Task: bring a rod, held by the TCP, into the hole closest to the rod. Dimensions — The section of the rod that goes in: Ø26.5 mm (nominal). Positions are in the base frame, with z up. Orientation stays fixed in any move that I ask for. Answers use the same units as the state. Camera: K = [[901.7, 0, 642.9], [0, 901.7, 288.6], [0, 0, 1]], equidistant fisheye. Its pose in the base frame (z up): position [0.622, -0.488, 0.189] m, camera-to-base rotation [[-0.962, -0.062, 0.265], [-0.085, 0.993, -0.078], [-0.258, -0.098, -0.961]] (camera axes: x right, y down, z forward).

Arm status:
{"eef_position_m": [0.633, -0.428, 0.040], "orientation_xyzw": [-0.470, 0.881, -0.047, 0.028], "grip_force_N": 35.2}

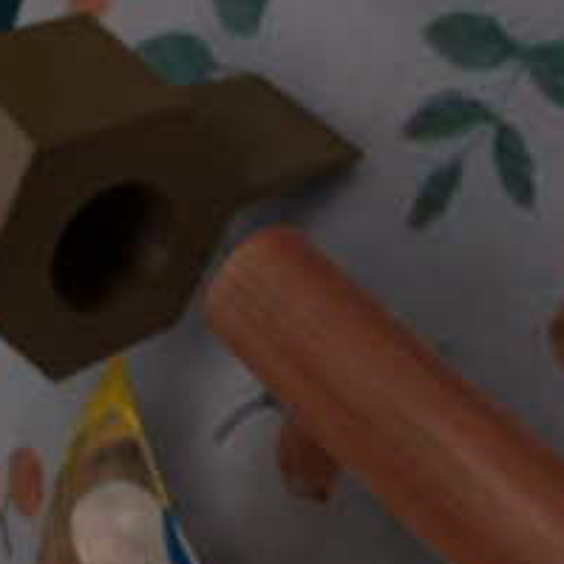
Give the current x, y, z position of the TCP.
[0.633, -0.428, 0.040]
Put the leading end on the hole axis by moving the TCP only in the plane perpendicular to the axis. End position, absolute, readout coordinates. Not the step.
[0.640, -0.416, 0.048]
